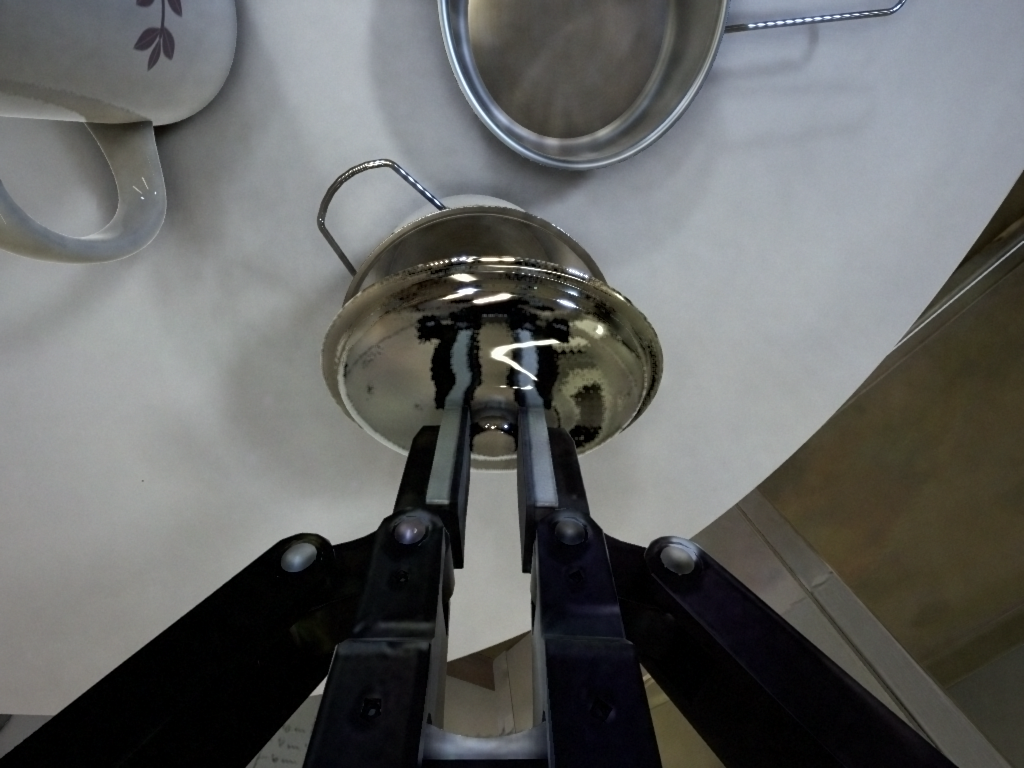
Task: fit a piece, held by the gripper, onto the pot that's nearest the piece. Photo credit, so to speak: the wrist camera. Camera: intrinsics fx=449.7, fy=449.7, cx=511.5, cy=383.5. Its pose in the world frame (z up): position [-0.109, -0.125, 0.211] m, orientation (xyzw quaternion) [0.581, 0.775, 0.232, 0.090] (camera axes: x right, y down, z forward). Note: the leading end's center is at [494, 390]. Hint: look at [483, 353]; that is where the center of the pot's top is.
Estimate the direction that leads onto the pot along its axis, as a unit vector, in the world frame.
[0.00, 0.00, -1.00]
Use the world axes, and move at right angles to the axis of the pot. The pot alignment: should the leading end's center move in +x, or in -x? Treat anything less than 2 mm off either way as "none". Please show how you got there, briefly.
Move right ≈ -1.0 mm, along [-0.45, 0.90, 0.00]
Move away from the camera ≈ -0.4 mm, along [0.90, 0.45, 0.00]
x: -1.0 × -0.45 + -0.4 × 0.9 = 0.1 mm
=> none
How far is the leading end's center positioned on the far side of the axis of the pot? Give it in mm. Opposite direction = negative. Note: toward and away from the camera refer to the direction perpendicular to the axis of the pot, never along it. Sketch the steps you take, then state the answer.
Leading end at [494, 390], pot at [483, 353]
Gap along the axis ≈ 26.7 mm
Pushed straight on, it lands at [486, 353]
Its miss has a component of 1.0 px away from the camera
Scale that way ≈ 2.66 px/mm
Offset = 1.0 / 2.66 = 0.4 mm
=> 0.4
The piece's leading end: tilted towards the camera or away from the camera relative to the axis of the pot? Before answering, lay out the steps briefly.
If it were straight, the piece would be seen about 29° from end-on
It's seen about 54° from end-on
Its back end leans 54 - 29 = 25° away from the camera, so its leading end points towards the camera
=> towards
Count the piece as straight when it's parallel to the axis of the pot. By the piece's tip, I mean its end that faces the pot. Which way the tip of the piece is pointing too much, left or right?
It points too much to the right.
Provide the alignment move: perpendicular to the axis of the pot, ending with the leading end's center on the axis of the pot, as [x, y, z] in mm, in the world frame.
[0.1, -1.1, 0.0]
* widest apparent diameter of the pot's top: 281 px
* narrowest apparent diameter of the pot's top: 258 px
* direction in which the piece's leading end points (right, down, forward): [-0.01, -0.80, 0.60]
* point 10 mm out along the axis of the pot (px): [485, 365]
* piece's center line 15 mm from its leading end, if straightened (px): [499, 418]
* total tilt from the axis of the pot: 26 degrees
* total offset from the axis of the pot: 1.1 mm
